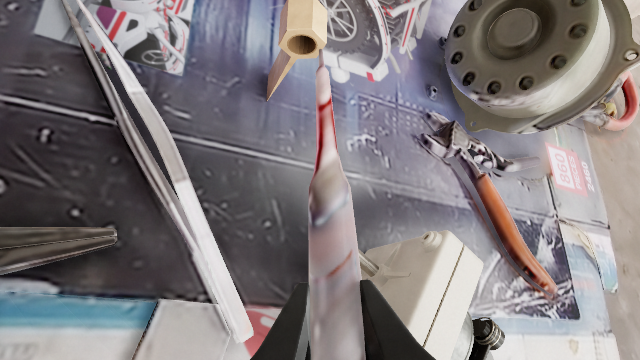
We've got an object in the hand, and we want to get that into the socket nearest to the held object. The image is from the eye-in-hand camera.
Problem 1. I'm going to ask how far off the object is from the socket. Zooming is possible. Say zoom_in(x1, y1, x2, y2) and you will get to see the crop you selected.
zoom_in(250, 0, 380, 130)
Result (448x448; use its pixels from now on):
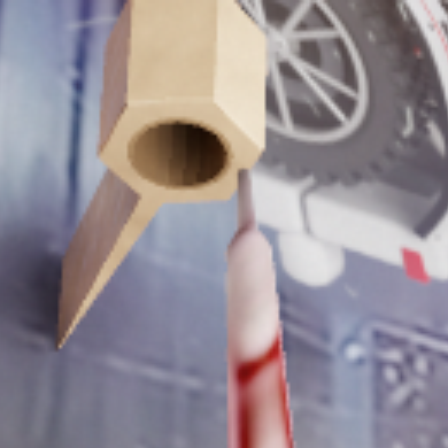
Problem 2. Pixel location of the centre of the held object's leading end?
(243, 171)
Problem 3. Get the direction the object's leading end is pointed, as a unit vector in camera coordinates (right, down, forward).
[-0.05, -0.90, 0.43]
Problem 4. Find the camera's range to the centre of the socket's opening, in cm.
15.8 cm
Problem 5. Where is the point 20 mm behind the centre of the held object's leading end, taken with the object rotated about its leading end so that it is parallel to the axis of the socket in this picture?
(239, 325)
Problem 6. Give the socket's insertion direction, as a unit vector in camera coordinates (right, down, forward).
[0.02, -0.93, 0.36]
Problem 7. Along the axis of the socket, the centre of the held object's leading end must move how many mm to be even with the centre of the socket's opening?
2.2 mm
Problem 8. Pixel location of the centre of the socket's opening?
(180, 155)
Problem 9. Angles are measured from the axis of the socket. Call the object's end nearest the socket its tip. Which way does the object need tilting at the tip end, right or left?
Right
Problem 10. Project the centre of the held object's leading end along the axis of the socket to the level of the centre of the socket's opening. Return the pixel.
(243, 155)
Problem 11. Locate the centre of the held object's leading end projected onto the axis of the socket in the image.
(179, 171)
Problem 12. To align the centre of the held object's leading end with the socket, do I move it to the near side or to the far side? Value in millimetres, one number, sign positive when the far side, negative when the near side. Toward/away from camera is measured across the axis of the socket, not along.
0.4
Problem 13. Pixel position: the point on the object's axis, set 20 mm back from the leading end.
(252, 316)
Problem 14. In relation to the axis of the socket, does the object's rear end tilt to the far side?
No
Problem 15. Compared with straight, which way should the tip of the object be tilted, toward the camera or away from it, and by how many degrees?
Toward the camera, 5°
